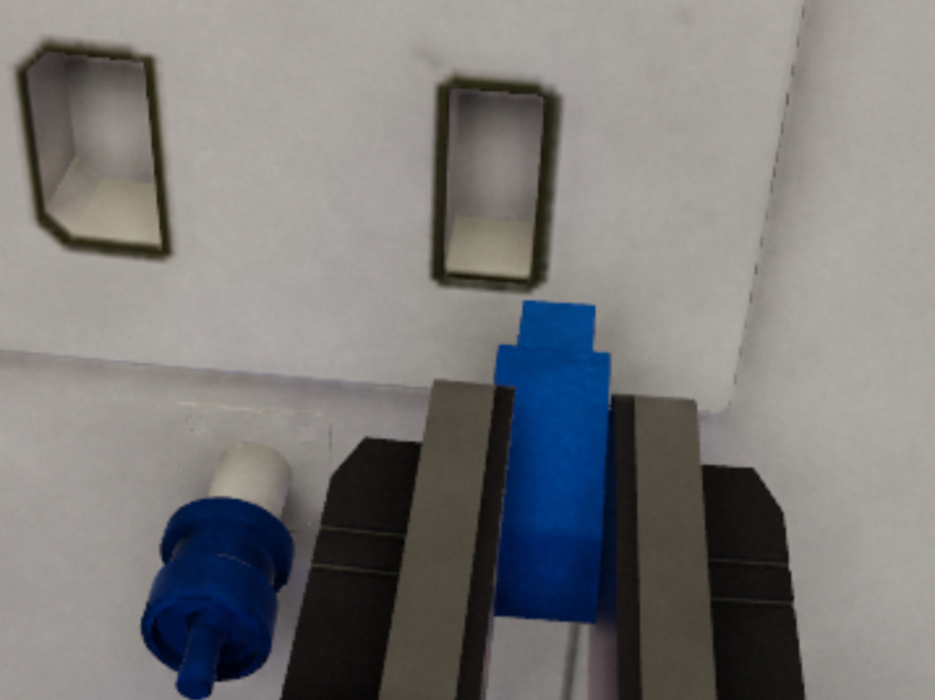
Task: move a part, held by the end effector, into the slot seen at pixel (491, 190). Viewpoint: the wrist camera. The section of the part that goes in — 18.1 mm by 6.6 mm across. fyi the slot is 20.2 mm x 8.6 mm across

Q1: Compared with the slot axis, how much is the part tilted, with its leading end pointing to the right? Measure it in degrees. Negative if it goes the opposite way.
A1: 0
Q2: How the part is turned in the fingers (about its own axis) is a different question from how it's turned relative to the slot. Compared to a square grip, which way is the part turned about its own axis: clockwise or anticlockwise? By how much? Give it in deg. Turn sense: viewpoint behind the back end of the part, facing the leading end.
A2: anticlockwise, 3°
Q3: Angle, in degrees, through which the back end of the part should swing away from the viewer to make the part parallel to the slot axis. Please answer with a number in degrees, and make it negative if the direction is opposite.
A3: 0
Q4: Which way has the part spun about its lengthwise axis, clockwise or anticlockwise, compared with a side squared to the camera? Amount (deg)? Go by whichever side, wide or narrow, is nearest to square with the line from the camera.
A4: anticlockwise, 2°
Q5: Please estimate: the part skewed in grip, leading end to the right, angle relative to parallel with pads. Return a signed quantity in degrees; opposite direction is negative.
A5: 1
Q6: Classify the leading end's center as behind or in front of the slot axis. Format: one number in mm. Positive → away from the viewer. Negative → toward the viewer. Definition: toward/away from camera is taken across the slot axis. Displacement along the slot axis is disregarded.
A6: 11.4
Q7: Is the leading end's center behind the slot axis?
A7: yes
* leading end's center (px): (556, 381)
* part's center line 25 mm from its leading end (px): (542, 571)
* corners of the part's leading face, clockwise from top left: (522, 299), (595, 302), (588, 458), (520, 455)
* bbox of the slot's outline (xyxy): [442, 88, 545, 285]
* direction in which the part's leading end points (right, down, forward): [0.07, -0.64, 0.76]
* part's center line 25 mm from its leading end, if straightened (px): (542, 573)
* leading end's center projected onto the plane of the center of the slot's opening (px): (562, 300)
